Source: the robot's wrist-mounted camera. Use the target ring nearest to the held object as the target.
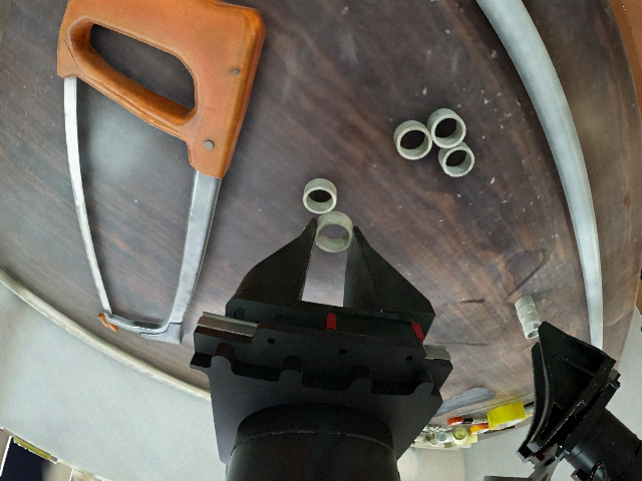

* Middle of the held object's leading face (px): [334, 226]
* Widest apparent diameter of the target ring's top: 34 px
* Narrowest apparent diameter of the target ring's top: 27 px
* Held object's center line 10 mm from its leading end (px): [333, 237]
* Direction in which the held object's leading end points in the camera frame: [0.05, -0.59, 0.81]
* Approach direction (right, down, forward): [0.04, -0.68, 0.73]
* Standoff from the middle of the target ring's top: 25.1 mm
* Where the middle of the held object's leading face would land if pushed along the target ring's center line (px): [334, 201]
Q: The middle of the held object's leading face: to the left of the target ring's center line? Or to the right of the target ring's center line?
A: Right
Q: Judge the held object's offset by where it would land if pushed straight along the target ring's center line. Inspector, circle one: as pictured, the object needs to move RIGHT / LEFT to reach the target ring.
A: Left
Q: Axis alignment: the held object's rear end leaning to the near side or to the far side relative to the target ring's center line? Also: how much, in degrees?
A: Near side, 6.9°
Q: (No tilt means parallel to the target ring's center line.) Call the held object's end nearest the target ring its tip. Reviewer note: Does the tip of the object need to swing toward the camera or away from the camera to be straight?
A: The tip needs to swing 6.9° toward the camera.
